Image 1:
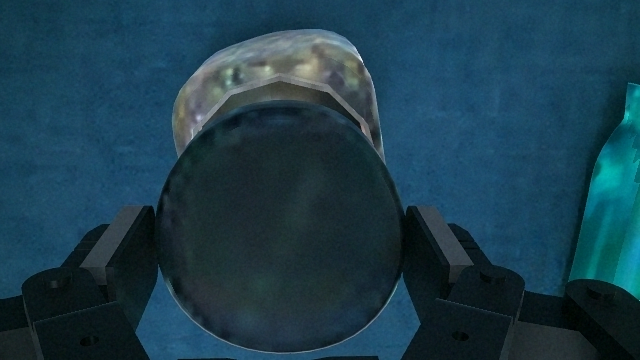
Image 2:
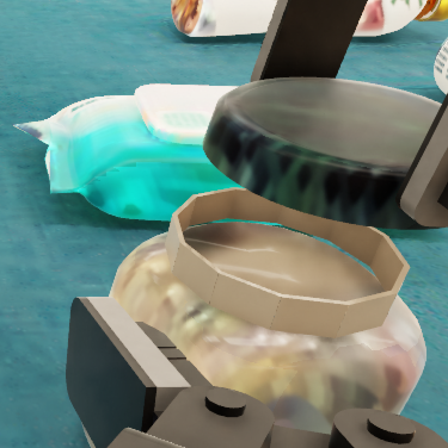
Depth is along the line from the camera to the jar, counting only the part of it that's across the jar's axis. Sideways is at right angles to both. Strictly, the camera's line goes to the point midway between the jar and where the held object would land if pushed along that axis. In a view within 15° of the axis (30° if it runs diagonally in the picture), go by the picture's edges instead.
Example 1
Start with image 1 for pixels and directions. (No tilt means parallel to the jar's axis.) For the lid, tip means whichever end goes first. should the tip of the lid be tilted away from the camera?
yes
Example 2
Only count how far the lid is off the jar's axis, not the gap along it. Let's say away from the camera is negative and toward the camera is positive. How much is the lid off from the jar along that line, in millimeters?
-7 mm
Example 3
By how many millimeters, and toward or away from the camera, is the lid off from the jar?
7 mm away from the camera.
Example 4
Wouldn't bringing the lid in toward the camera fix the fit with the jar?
Yes
